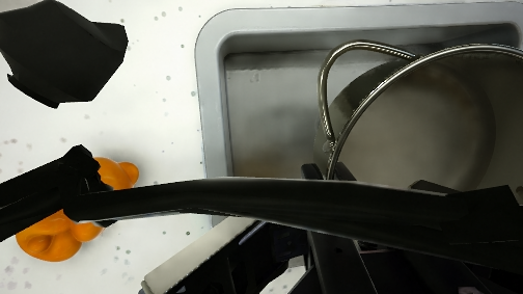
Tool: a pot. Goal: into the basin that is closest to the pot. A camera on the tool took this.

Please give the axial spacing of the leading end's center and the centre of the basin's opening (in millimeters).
16.5 mm

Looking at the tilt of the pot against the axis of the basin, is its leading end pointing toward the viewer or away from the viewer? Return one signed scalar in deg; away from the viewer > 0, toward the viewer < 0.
6

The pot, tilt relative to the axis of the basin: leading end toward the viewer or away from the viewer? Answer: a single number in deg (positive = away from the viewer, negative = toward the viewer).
6

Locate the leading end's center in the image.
(394, 146)

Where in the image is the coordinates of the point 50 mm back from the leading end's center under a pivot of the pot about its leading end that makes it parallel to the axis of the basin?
(451, 169)

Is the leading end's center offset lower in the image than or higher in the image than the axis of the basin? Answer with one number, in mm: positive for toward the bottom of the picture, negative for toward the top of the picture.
-1.4

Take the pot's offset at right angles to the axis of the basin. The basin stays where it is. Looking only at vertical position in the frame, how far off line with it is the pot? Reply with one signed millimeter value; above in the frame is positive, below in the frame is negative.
+1.4 mm

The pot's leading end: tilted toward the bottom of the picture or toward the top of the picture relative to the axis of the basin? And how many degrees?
up, 5 degrees

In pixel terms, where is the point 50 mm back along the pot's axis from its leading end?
(440, 173)

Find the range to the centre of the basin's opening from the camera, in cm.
24.5 cm

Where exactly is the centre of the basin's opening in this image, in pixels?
(379, 143)

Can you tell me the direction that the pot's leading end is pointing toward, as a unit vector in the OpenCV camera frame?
[-0.07, -0.29, 0.95]
